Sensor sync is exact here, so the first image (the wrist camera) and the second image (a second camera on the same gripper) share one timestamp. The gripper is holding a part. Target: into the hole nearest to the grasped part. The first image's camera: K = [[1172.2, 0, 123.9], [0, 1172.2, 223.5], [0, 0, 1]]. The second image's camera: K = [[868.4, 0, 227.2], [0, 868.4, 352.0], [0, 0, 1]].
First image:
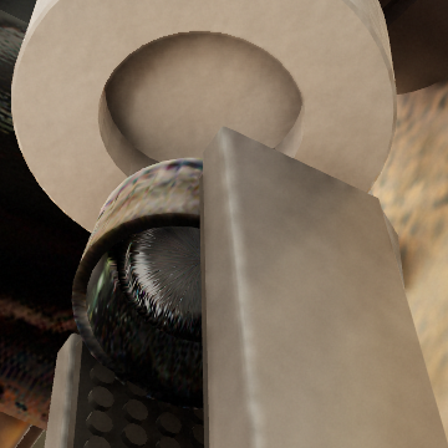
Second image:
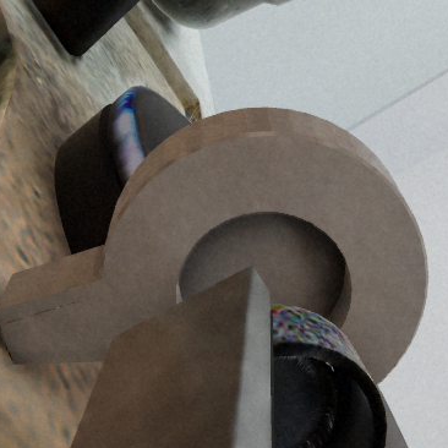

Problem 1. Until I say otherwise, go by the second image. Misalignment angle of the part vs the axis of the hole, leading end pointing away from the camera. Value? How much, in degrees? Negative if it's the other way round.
3
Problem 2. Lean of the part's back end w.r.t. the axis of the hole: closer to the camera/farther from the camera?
Closer
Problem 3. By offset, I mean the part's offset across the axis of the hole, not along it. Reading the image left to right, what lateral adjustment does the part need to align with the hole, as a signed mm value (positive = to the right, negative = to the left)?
+2 mm
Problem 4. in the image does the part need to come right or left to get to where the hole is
right
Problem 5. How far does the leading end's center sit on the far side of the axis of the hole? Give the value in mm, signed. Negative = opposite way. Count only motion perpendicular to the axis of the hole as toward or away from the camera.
2
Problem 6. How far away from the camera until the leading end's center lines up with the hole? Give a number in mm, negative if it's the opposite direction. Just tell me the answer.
-2
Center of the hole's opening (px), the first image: (200, 122)
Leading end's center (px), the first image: (206, 250)
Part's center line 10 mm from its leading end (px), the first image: (193, 297)
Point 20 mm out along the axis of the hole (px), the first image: (192, 204)
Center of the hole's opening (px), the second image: (264, 296)
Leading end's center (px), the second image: (264, 394)
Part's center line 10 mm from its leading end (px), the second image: (276, 430)
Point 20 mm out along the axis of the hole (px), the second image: (271, 353)
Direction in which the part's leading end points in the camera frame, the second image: [-0.13, -0.43, 0.89]
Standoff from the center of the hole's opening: 29 mm
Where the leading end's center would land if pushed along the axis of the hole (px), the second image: (254, 305)
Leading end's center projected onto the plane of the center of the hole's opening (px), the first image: (215, 125)
